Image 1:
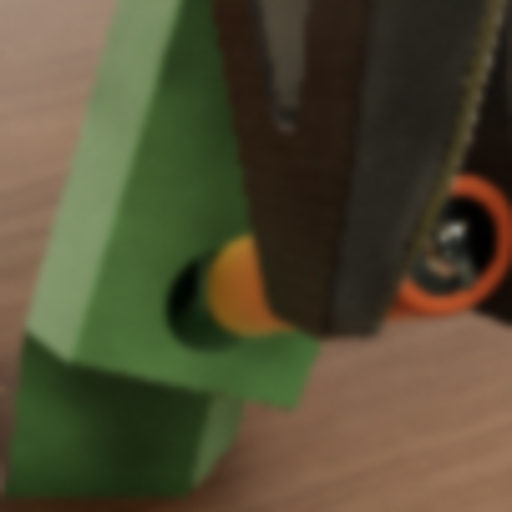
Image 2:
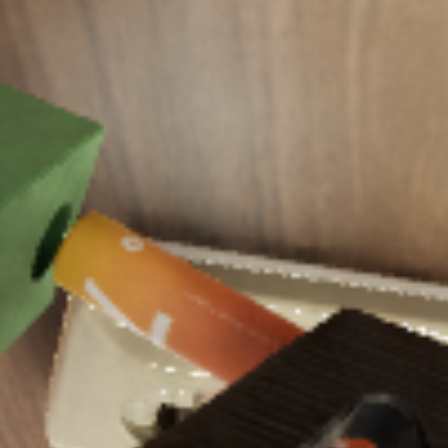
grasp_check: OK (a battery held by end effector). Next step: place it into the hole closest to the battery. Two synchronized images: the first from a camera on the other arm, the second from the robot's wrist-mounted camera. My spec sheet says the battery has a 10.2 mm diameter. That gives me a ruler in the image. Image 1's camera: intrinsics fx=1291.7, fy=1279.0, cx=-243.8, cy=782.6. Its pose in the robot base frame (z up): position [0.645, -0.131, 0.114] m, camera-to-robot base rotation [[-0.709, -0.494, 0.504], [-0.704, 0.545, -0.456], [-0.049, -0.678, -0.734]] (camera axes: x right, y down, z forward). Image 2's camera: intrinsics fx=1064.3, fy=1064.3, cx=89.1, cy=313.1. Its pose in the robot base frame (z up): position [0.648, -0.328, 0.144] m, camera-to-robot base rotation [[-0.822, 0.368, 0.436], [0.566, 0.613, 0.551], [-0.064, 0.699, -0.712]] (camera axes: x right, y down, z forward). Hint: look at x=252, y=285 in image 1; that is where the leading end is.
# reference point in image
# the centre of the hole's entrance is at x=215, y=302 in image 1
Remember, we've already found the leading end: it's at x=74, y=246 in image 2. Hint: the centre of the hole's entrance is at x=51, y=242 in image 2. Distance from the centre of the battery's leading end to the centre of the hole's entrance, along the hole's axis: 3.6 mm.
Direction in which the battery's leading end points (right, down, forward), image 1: [0.01, -0.30, 0.95]
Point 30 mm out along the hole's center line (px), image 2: x=271, y=339
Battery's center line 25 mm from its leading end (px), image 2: x=250, y=348
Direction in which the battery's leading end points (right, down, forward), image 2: [-0.82, -0.49, 0.29]
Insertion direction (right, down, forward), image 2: [-0.90, -0.41, 0.17]
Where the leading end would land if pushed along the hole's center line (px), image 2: x=48, y=234
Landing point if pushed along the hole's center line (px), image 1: x=242, y=282
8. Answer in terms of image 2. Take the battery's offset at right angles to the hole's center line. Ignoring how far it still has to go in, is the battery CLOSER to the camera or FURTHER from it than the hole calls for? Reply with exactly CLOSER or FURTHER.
CLOSER
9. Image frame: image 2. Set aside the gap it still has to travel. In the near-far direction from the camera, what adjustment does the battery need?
Move it farther from the camera.
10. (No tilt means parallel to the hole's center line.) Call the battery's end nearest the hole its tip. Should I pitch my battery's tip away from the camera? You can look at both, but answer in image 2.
No.
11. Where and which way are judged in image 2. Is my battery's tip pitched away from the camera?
Yes.
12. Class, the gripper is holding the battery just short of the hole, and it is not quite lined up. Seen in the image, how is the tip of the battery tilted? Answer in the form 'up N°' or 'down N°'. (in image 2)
up 6.1°
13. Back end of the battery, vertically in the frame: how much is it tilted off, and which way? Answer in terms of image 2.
6.1°, down
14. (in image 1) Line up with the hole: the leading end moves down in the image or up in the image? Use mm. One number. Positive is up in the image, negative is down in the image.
-2.8
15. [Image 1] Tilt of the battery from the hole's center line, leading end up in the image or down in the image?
Down
